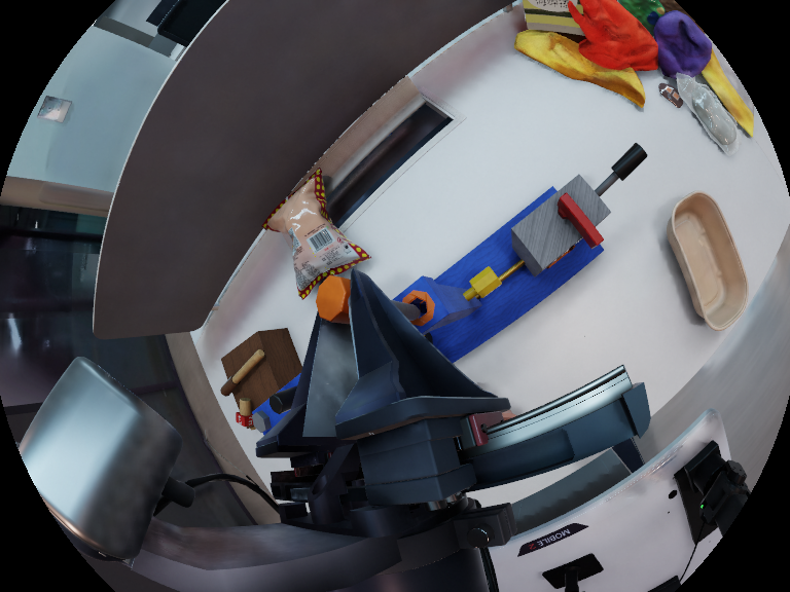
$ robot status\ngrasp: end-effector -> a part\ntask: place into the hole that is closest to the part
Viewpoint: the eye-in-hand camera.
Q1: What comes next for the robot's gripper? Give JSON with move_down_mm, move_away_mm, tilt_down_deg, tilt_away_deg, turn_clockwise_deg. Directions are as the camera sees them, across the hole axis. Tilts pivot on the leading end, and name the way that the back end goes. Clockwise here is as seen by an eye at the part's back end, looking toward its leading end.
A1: {"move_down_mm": -3.2, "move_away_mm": -0.2, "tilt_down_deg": 10, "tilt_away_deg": -12, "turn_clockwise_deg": 0}
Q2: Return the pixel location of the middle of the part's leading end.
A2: (416, 313)
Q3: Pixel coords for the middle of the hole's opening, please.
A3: (417, 308)
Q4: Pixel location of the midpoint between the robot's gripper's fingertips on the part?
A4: (348, 287)
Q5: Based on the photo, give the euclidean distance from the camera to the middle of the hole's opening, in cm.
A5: 18.0 cm
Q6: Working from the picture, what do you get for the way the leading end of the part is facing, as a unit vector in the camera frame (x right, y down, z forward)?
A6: [0.61, 0.15, 0.78]
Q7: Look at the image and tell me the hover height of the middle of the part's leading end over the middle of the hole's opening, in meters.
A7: 0.0038 m
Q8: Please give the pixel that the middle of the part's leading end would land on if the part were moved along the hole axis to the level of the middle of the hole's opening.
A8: (418, 313)
